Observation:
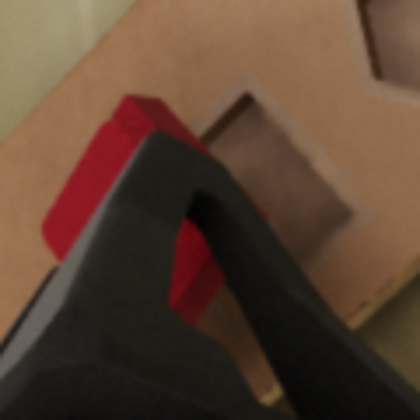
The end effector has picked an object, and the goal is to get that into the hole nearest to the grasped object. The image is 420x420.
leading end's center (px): (167, 224)
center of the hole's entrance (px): (241, 205)
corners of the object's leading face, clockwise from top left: (161, 97), (271, 216), (173, 358), (79, 231)
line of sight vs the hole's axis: 22°
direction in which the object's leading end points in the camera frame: [0.68, 0.13, 0.72]
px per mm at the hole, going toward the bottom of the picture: 5.0
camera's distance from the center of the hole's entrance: 22.1 cm
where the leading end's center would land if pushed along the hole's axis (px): (242, 220)

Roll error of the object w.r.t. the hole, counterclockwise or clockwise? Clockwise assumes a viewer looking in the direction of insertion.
counterclockwise

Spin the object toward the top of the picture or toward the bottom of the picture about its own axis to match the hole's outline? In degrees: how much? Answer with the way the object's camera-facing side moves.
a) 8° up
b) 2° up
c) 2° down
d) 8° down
d

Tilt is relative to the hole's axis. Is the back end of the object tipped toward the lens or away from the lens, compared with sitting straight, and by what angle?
Away from the lens, 16°

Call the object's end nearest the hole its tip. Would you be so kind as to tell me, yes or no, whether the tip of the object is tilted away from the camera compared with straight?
No

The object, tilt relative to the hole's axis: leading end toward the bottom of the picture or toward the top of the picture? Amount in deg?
2° down
